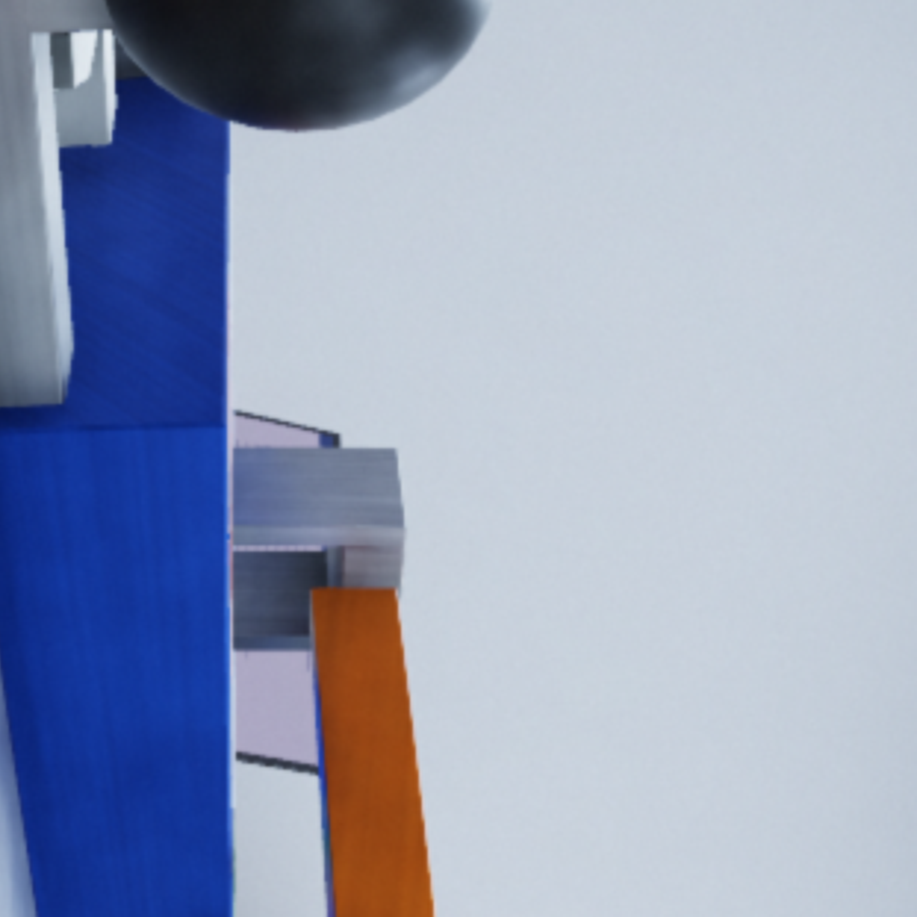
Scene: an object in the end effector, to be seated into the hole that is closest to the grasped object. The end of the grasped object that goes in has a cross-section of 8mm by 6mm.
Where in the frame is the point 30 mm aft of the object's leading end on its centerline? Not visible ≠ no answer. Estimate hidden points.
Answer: (372, 855)
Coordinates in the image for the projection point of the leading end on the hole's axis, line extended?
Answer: (274, 611)
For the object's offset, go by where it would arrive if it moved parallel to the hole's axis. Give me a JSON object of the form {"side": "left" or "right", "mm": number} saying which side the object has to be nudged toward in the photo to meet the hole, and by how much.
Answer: {"side": "left", "mm": 7.3}
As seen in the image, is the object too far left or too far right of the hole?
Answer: Too far right
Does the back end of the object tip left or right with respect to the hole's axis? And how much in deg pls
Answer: Right, 1°
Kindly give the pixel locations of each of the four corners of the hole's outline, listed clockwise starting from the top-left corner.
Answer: (212, 549), (336, 550), (332, 628), (214, 628)
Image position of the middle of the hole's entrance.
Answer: (274, 589)
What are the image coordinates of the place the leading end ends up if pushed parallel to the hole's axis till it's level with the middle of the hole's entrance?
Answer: (351, 581)
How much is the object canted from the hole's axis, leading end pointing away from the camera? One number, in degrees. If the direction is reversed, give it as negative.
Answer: -8
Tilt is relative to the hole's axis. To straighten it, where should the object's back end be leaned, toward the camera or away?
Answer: It should be leaned toward the camera.
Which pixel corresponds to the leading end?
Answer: (352, 603)
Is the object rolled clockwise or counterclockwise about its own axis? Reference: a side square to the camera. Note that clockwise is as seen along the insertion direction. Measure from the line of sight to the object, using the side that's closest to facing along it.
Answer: Clockwise
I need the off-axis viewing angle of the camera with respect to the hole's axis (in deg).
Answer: 38°
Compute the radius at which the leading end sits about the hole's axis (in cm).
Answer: 0.73 cm
